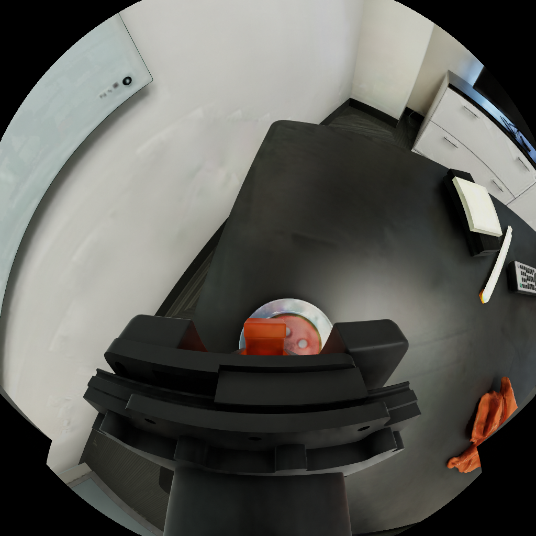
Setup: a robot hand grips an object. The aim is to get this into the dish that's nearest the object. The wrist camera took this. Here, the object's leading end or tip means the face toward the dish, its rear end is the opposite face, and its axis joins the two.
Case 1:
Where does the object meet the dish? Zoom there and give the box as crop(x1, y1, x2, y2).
crop(140, 220, 380, 460)
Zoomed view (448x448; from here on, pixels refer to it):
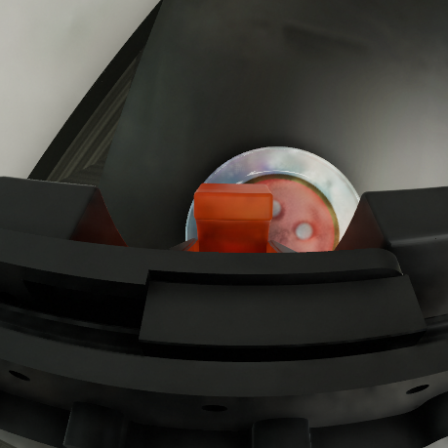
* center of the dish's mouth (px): (276, 238)
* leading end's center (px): (232, 248)
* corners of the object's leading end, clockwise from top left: (200, 182), (267, 183), (263, 306), (200, 305)
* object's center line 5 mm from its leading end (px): (232, 251)
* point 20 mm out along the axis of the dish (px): (275, 243)
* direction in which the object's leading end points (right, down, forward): [-0.01, 0.12, 0.99]
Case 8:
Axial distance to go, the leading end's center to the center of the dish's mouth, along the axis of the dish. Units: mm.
Can't tell exactly when looking along the axis: about 0 to 12 mm. A look from the side would settle it.
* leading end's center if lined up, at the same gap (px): (275, 239)
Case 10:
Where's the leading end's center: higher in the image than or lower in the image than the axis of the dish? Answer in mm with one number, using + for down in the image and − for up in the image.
3.9
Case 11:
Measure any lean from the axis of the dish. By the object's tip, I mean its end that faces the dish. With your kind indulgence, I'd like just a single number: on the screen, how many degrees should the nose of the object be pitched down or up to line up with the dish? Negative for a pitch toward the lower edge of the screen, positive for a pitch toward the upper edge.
-9°
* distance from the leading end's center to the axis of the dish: 19.9 mm
